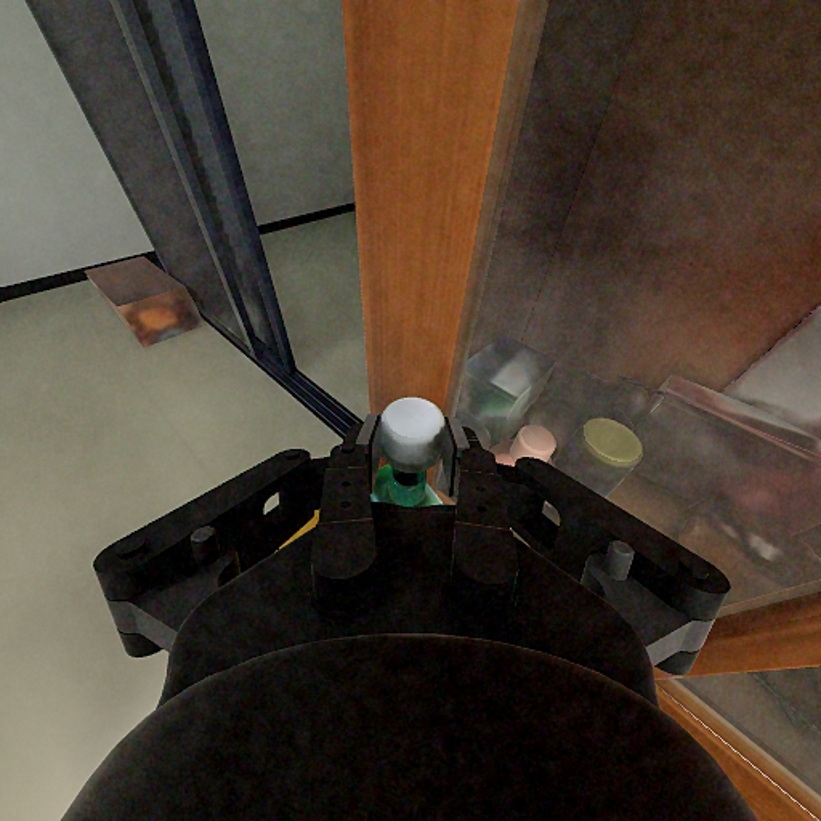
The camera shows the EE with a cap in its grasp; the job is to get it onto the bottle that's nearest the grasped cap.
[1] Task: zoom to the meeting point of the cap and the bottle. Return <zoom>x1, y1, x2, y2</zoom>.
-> <zoom>310, 370, 480, 540</zoom>
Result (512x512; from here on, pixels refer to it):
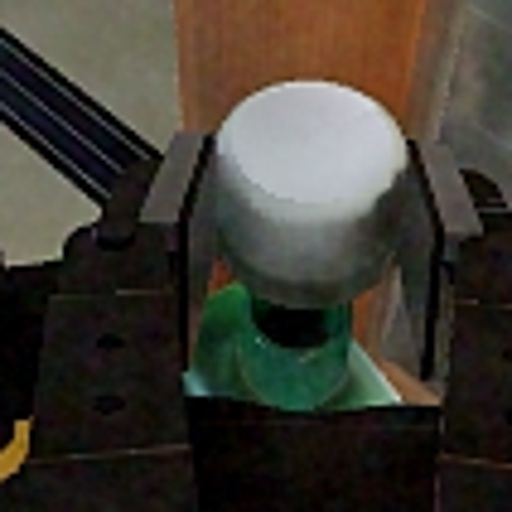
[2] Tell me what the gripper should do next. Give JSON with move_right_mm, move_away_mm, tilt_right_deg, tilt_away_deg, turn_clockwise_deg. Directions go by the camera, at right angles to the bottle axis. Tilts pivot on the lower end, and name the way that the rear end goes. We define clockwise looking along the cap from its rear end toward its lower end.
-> {"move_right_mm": -0.3, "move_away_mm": 2.3, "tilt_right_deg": 1, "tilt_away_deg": -2, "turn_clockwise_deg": 0}
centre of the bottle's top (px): (298, 308)
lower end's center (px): (306, 233)
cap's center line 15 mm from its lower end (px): (309, 177)
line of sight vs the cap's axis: 37.3°
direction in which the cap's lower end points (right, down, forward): [-0.03, 0.69, 0.72]
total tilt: 1.9°
